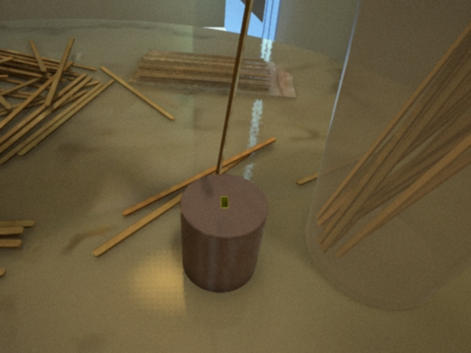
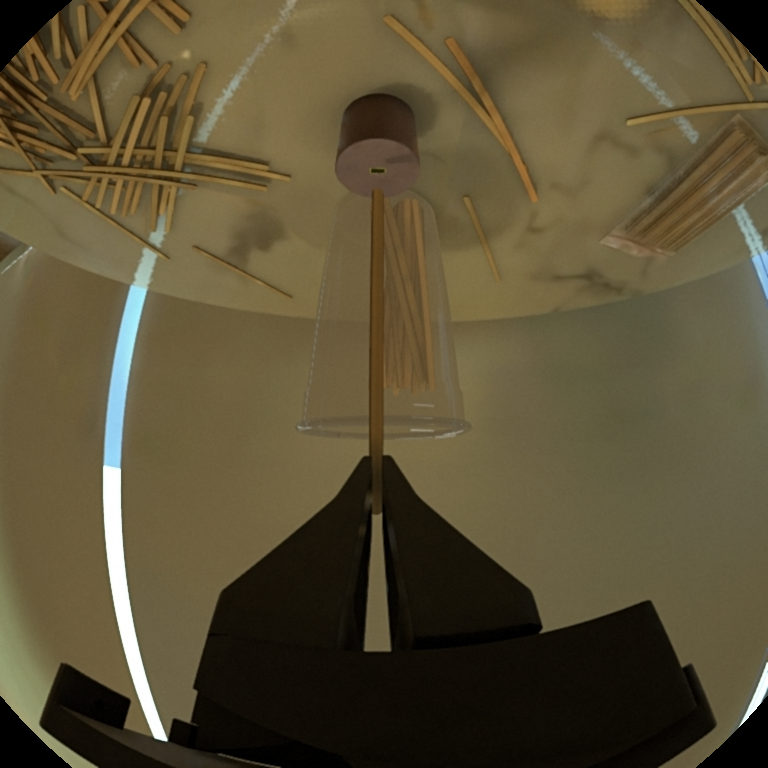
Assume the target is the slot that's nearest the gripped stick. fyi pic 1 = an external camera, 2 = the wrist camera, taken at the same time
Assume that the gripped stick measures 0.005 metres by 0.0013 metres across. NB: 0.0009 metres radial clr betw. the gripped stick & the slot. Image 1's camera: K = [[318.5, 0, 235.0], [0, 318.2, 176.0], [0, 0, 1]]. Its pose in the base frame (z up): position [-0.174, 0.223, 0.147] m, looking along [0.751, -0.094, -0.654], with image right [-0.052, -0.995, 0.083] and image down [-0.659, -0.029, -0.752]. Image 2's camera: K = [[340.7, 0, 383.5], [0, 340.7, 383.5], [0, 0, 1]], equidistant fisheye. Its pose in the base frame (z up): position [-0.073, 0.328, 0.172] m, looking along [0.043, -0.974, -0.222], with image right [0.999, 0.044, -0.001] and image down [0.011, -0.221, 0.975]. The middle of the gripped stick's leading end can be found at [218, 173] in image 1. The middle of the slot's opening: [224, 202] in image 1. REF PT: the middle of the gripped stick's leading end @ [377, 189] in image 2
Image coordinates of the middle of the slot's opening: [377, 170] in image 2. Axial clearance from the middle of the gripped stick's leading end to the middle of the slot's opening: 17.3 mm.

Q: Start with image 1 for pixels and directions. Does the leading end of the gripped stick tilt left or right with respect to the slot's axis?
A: left
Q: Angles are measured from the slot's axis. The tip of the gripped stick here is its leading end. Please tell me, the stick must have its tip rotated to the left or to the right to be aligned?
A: To the right.
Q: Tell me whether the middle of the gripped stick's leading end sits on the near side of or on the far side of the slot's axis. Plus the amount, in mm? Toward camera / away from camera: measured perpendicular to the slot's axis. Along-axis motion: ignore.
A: 0.1 mm to the near side
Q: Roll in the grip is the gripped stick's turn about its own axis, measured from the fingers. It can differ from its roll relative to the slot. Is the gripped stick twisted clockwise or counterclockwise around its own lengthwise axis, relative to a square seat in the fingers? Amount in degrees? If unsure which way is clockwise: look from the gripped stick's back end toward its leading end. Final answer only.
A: 19 deg clockwise
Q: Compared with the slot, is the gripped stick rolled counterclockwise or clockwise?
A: clockwise
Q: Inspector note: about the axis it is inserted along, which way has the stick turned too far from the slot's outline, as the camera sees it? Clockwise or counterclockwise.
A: clockwise
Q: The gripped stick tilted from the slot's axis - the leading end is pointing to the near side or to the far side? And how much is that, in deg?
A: 1 deg to the near side
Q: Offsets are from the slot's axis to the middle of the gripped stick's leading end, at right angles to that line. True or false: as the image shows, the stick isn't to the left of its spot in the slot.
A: False
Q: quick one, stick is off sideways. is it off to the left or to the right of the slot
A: to the left
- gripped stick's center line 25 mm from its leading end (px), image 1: [227, 122]
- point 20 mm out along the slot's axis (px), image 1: [227, 168]
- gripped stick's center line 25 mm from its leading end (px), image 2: [377, 235]
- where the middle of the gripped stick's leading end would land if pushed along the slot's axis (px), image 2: [378, 165]
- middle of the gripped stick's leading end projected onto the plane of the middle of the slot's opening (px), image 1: [216, 201]
